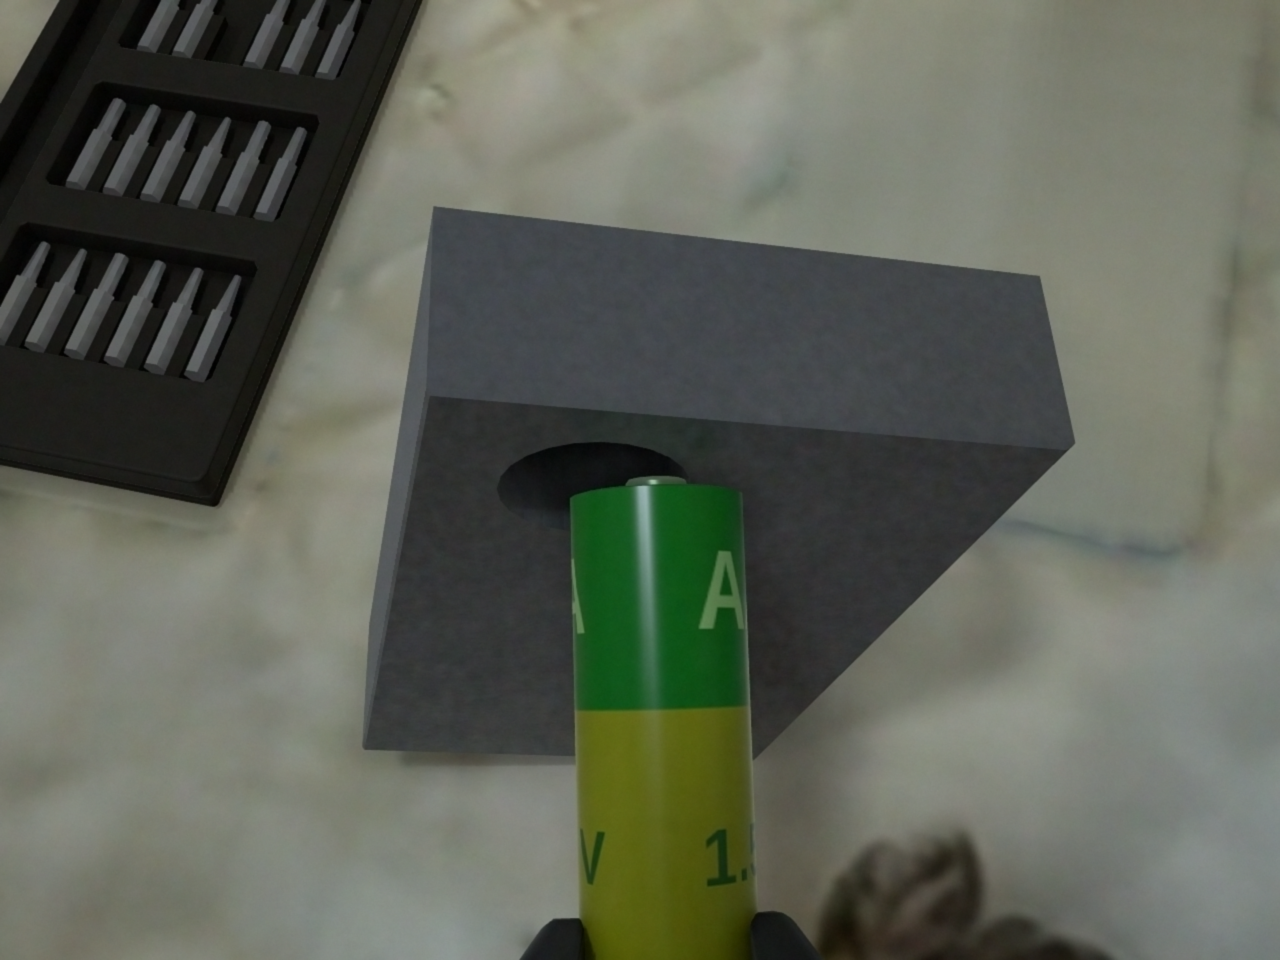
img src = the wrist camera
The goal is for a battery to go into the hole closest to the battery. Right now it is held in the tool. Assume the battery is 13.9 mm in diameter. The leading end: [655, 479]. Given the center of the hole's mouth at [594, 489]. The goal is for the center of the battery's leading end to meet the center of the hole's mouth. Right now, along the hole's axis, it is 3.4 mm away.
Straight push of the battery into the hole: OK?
No. Swing the battery's tail end 20° towards the camera, pivoting on its leading end. Shift the battery 5.2 mm left and 7.7 mm away from the camera. Then push it straight in.

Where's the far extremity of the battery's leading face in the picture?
[654, 491]

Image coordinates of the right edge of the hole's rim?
[690, 485]

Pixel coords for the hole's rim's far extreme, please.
[597, 531]

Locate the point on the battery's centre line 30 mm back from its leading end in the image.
[667, 858]

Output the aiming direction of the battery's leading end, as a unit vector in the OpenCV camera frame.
[-0.03, -0.99, 0.14]

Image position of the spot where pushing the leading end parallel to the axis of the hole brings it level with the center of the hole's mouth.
[653, 444]
